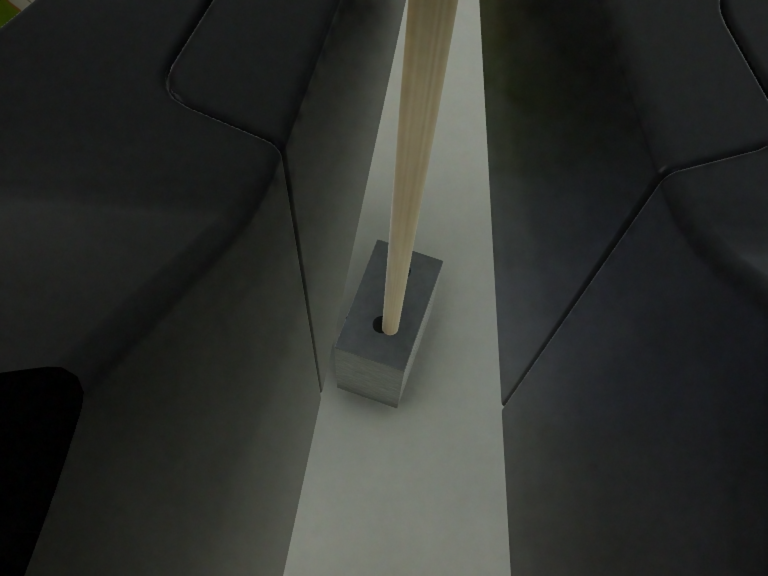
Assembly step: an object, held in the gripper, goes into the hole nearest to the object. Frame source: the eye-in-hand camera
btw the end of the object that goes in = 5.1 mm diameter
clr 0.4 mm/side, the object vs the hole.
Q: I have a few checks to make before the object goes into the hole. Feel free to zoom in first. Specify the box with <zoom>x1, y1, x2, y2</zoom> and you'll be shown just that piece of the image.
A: <zoom>350, 280, 450, 380</zoom>
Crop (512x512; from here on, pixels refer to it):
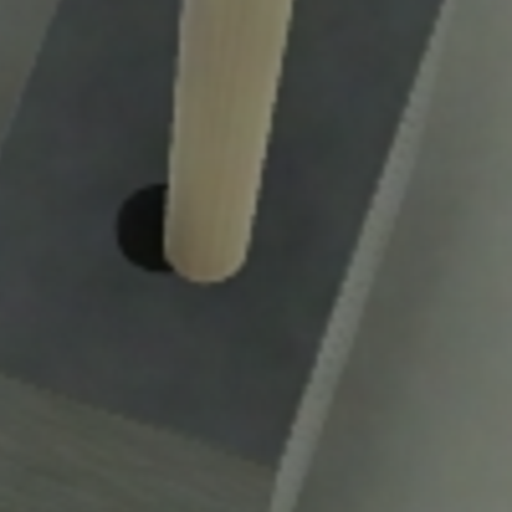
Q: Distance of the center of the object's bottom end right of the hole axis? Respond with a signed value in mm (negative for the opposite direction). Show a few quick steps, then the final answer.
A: Bottom at (205, 245), hole at (162, 228)
Gap along the axis ≈ 9.1 mm
Pushed straight in, it lands at (199, 296)
Its miss has a component of 43.8 px right
Scale that way ≈ 16.11 px/mm
Offset = 43.8 / 16.11 = 2.7 mm
Final answer: 2.7
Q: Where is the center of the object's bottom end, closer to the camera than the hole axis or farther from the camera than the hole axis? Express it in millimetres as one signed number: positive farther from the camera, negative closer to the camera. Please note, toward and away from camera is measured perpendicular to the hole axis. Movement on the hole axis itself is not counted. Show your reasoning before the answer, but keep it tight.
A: Bottom at (205, 245), hole at (162, 228)
Gap along the axis ≈ 9.1 mm
Pushed straight in, it lands at (199, 296)
Its miss has a component of 63.5 px closer to the camera
Scale that way ≈ 15.14 px/mm
Offset = 63.5 / 15.14 = 4.2 mm
Final answer: -4.2
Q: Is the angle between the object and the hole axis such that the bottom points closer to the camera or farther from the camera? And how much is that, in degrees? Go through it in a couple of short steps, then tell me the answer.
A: If it were straight, the object would be seen about 20° from end-on
It's seen about 15° from end-on
Its rear end leans 20 - 15 = 5° closer to the camera, so its bottom points farther from the camera
Final answer: 5° farther
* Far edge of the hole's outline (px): (167, 184)
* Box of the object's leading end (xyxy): [163, 204, 247, 285]
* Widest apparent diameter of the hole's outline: 95 px
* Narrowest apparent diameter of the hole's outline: 89 px
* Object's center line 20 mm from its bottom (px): (217, 154)
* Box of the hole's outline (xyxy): [114, 184, 209, 273]
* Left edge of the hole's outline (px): (114, 223)
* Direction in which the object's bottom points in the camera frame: [-0.03, 0.30, 0.95]
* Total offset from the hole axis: 5.0 mm
